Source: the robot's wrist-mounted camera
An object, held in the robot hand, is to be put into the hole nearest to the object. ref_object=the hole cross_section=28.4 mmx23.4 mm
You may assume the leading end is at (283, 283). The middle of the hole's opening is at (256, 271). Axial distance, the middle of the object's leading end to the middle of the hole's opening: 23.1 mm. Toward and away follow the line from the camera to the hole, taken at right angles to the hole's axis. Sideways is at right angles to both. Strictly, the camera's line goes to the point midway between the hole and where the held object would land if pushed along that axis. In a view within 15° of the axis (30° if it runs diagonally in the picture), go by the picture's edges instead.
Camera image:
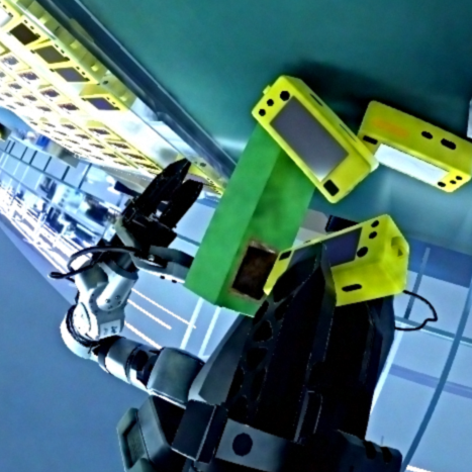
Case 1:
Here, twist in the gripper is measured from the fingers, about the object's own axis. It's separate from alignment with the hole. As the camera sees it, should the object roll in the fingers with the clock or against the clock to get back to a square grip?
against the clock
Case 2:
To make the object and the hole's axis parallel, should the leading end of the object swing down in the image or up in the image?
Up
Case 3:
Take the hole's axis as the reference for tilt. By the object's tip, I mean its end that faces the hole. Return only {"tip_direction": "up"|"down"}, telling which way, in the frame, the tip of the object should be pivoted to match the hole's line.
{"tip_direction": "up"}
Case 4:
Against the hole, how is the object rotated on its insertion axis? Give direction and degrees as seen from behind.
Clockwise 22°
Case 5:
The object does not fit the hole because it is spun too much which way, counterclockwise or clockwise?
clockwise
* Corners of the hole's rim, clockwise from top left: (251, 239), (279, 254), (260, 301), (230, 290)
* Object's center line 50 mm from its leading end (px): (373, 258)
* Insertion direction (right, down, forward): [-0.71, -0.11, 0.69]
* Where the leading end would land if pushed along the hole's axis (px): (253, 271)
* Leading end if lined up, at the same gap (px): (285, 282)
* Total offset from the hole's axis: 1.7 mm
